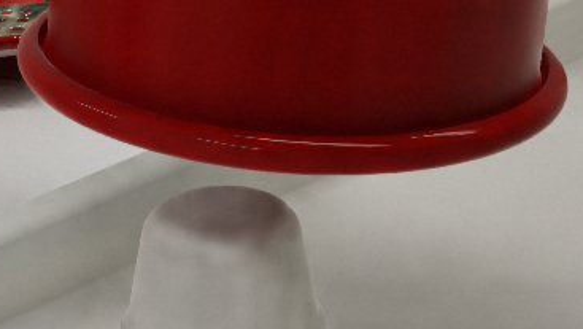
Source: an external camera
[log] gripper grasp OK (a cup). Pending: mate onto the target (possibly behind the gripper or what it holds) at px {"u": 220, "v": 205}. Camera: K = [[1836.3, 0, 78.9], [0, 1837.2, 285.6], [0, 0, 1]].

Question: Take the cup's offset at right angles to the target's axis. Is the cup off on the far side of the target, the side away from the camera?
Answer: No

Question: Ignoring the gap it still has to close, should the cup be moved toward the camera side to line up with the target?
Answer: No

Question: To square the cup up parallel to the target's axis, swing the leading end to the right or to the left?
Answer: Right

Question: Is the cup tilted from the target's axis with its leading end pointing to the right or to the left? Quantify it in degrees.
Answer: Left, 5 degrees

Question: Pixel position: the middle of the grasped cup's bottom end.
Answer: (287, 78)

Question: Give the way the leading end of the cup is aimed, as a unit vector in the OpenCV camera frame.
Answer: [-0.03, 0.90, 0.44]

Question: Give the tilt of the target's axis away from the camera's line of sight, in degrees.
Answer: 67 degrees

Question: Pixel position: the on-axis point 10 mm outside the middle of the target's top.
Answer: (218, 153)

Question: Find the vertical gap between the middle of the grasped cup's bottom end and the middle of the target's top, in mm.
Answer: 24.1 mm

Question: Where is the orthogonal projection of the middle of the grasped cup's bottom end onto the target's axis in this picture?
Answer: (216, 76)

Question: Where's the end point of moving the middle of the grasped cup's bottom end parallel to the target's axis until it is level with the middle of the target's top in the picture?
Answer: (289, 208)
